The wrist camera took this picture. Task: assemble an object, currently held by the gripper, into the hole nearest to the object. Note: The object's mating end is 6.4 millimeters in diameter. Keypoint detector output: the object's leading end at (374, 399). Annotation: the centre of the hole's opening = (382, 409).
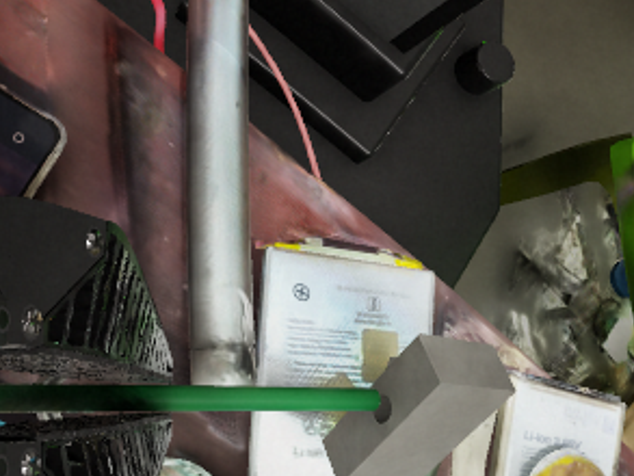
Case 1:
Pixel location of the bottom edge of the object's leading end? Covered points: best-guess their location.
(373, 410)
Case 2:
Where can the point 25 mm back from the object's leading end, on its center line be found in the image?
(301, 399)
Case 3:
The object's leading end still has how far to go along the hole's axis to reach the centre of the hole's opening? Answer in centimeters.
0.2 cm
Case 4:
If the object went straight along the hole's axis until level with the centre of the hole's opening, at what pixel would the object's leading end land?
(378, 400)
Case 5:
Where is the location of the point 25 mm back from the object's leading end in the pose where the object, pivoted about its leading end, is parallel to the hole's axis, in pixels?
(301, 393)
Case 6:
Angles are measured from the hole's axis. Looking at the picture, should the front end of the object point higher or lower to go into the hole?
lower
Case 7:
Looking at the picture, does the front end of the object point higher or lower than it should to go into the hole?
higher
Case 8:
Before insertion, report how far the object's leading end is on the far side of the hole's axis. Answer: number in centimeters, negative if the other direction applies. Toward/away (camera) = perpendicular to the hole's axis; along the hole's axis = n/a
+0.2
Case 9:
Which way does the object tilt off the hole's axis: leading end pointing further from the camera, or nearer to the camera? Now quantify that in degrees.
0°
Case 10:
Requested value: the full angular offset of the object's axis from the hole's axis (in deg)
3
